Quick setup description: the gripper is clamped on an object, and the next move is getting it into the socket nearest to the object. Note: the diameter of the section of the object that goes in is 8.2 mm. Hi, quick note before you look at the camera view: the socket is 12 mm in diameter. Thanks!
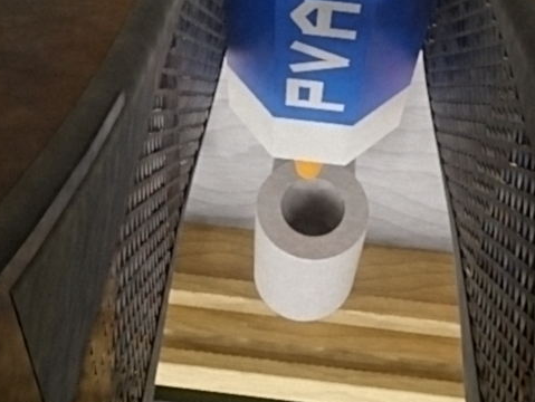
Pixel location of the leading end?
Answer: (308, 168)

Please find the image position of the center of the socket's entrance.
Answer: (313, 206)

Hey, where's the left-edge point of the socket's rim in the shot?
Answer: (280, 202)

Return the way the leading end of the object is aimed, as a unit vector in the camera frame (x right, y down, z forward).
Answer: [-0.05, 0.58, 0.81]

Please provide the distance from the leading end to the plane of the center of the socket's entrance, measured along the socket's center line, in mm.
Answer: 12 mm

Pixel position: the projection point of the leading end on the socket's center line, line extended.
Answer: (317, 174)

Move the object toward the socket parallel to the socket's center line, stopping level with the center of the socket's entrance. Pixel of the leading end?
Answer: (304, 200)

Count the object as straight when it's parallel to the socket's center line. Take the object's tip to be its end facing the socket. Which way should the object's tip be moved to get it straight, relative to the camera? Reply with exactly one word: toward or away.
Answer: toward

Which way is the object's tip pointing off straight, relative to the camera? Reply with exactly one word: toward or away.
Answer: away

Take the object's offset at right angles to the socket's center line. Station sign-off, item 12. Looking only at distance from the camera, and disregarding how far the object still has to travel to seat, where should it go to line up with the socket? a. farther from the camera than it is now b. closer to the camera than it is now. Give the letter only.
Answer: b
